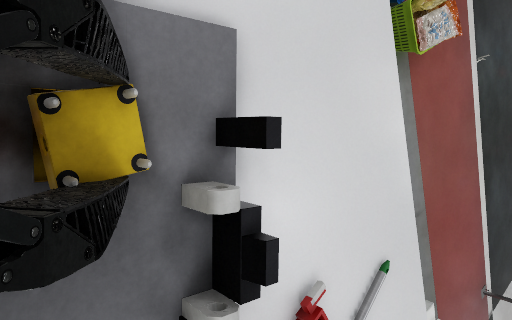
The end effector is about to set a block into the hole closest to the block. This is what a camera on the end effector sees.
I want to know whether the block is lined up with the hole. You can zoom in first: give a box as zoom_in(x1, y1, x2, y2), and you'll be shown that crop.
zoom_in(0, 50, 190, 240)
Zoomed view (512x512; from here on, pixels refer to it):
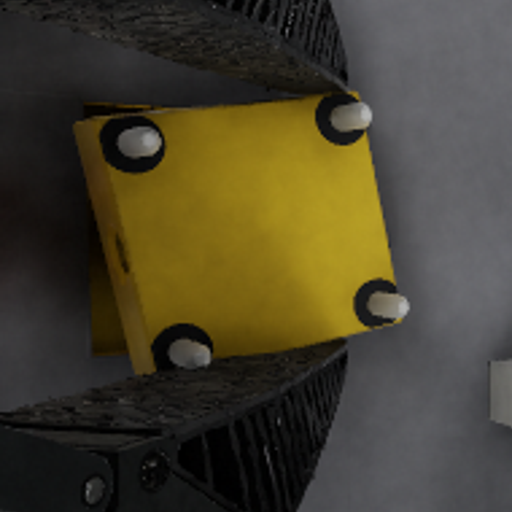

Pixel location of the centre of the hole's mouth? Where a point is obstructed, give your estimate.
[224, 230]

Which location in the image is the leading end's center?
[233, 229]

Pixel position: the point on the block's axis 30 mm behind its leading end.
[286, 231]

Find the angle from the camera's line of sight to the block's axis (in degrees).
16°

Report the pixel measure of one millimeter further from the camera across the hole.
5.4

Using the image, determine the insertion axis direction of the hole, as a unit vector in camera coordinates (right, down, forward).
[-0.64, -0.07, 0.76]

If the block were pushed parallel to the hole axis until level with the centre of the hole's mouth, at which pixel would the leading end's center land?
[228, 228]

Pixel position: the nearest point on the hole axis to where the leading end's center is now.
[230, 230]

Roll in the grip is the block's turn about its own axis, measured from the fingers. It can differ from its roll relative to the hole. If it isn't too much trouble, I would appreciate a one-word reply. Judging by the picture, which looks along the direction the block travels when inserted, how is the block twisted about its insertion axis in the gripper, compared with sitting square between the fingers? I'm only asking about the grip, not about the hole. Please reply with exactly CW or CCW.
CCW

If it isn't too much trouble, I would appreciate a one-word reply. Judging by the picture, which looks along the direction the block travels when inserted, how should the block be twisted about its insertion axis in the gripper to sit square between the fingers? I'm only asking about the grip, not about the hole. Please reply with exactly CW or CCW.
CW

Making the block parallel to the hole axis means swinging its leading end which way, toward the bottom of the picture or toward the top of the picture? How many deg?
0°

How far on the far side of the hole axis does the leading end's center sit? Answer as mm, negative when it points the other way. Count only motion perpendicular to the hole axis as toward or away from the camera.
0.6

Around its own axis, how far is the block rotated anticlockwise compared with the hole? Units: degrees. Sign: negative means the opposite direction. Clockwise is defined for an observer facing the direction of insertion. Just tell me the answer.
11

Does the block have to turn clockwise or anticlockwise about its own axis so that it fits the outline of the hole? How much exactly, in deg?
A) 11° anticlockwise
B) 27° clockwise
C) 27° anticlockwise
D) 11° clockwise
D
